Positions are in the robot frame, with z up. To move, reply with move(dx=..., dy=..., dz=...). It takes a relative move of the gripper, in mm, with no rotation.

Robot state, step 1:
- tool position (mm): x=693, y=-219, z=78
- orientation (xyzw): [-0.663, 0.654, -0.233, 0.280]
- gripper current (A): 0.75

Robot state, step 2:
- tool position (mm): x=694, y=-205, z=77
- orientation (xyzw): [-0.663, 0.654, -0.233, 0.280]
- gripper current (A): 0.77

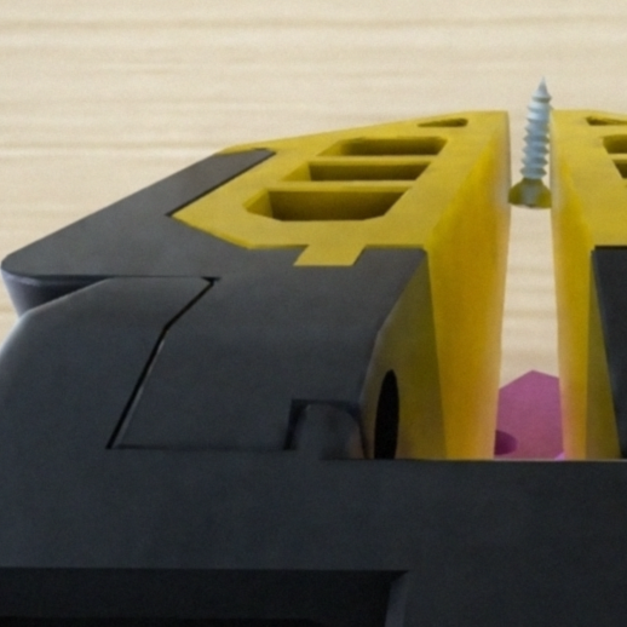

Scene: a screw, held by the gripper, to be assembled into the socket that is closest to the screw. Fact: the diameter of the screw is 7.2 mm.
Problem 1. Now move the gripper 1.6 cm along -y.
move(dx=0, dy=-16, dz=0)
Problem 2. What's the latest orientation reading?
[-0.663, 0.654, -0.233, 0.280]
